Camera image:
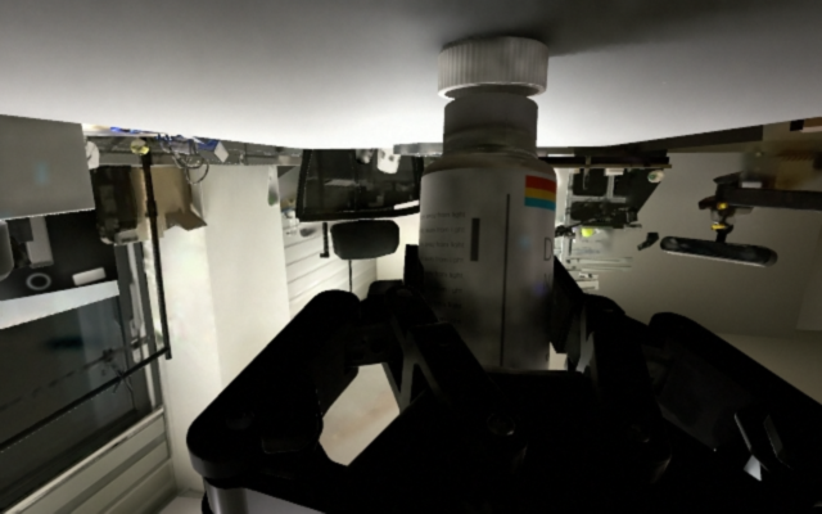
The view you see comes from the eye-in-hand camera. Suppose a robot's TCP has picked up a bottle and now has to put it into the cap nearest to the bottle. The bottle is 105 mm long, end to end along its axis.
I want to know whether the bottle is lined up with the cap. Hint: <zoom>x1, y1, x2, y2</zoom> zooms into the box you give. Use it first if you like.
<zoom>300, 40, 710, 450</zoom>
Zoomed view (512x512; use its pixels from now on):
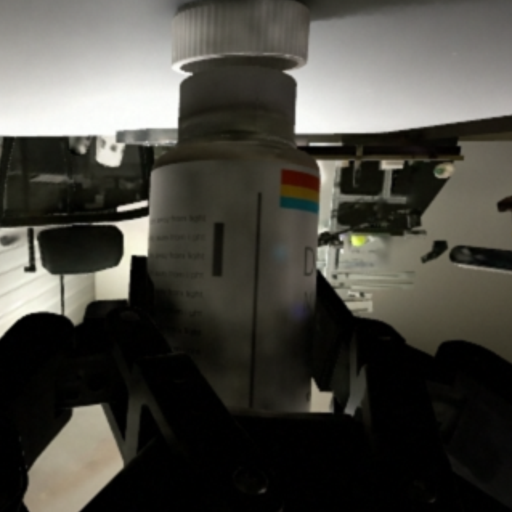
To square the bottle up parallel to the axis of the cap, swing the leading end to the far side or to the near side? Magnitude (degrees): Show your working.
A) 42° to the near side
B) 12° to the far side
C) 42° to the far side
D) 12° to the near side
If it were straight, the bottle would be seen about 83° from end-on
It's seen about 71° from end-on
Its rear end leans 83 - 71 = 12° to the near side, so its leading end points to the far side
Answer: D
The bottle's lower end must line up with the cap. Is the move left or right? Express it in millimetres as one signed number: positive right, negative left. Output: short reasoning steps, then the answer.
Leading end at (236, 87), cap at (237, 66)
Gap along the axis ≈ 6.0 mm
Pushed straight in, it lands at (237, 66)
Its miss has a component of 0.1 px right
Scale that way ≈ 3.38 px/mm
Offset = 0.1 / 3.38 = 0.0 mm
Answer: 0.0
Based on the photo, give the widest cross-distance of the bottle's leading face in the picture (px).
117 px
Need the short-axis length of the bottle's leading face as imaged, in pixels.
40 px
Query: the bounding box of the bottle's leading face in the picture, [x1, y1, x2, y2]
[179, 65, 296, 105]
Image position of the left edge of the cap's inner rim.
(179, 68)
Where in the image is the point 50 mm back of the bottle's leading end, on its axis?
(230, 252)
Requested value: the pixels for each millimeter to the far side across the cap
0.6
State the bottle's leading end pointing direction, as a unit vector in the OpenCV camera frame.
[0.04, -1.00, -0.01]
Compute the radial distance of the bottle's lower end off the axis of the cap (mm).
0.0 mm
